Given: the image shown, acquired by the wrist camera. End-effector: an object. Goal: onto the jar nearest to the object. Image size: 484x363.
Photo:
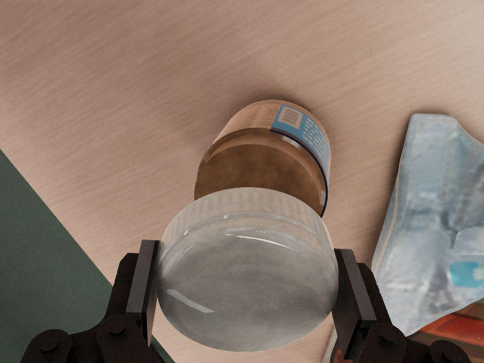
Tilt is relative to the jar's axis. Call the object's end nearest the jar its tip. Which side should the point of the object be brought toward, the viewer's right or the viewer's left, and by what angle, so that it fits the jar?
The viewer's right, 16°
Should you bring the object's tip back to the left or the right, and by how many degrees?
The right, 16°
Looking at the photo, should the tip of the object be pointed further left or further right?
It should be pointed further right.
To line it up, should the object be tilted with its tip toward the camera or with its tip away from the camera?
Tilt it 5° with its tip away from the camera.
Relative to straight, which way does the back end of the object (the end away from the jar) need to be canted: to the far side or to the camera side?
Camera side
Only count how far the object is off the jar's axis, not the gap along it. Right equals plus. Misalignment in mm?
3.9 mm
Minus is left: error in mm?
3.9 mm
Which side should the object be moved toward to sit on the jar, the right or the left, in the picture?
left
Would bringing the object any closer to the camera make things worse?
No
